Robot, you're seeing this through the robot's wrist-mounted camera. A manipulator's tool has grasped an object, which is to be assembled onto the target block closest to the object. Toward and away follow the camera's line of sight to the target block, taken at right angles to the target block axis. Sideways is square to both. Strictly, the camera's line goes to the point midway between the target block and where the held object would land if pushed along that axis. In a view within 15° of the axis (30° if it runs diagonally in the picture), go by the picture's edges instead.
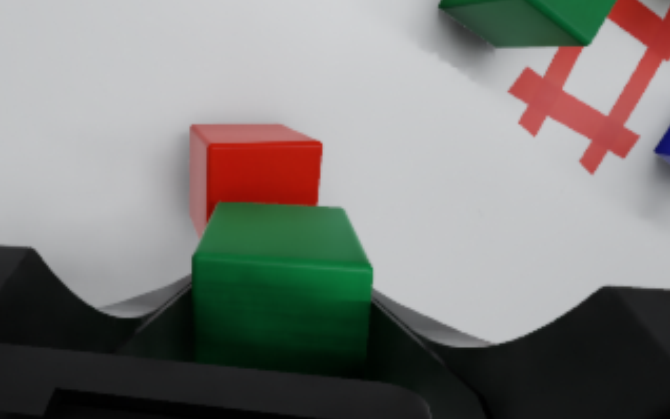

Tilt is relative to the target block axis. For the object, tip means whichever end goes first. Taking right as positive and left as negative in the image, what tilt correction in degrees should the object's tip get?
-15°
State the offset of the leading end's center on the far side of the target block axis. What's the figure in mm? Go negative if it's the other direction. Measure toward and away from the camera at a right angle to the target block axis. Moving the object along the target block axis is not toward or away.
18.3
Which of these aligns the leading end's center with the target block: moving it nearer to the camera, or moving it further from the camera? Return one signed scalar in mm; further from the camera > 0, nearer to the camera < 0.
-18.3
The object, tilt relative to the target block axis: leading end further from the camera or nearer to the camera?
further
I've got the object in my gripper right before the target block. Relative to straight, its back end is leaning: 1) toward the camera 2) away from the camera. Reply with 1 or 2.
1
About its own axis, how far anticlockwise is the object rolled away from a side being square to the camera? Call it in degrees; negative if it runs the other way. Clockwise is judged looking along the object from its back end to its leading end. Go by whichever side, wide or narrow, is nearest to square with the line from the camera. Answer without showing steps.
-2
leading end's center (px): (277,261)
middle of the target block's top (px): (265,201)
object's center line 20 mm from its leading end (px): (277,286)
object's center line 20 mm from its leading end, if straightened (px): (297,288)
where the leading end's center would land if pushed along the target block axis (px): (268,248)
